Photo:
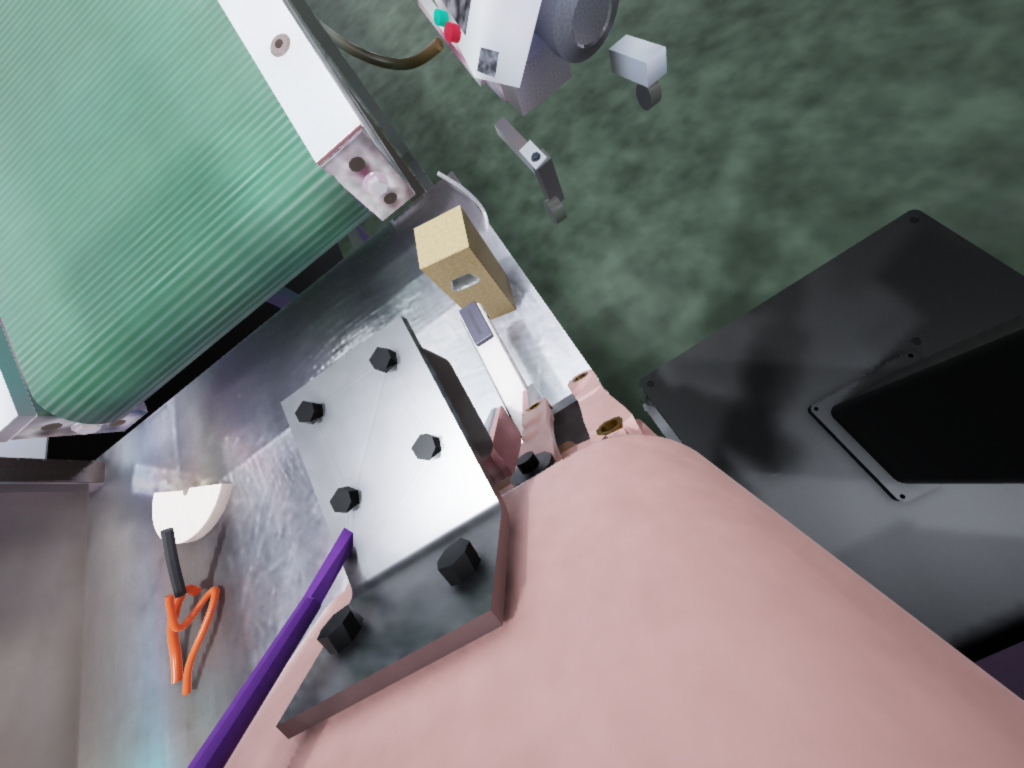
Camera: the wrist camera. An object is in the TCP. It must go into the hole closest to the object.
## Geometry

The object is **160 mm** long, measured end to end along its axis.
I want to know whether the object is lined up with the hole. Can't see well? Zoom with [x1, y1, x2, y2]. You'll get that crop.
[350, 230, 550, 430]
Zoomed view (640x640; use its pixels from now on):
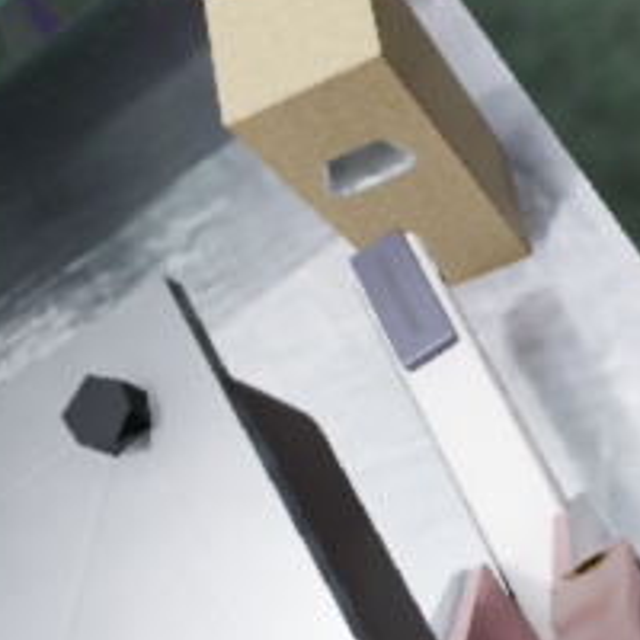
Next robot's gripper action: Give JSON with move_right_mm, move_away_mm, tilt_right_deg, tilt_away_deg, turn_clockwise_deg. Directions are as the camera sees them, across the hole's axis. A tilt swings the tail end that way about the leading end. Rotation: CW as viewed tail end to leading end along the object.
{"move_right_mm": 0.3, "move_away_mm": 3.0, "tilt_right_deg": -13, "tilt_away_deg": 4, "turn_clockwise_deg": 0}
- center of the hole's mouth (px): (364, 167)
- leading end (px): (379, 252)
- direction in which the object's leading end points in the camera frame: [-0.43, -0.82, 0.38]
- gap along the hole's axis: 22.9 mm
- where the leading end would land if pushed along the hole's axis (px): (361, 158)
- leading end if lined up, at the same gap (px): (383, 259)
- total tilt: 14 degrees
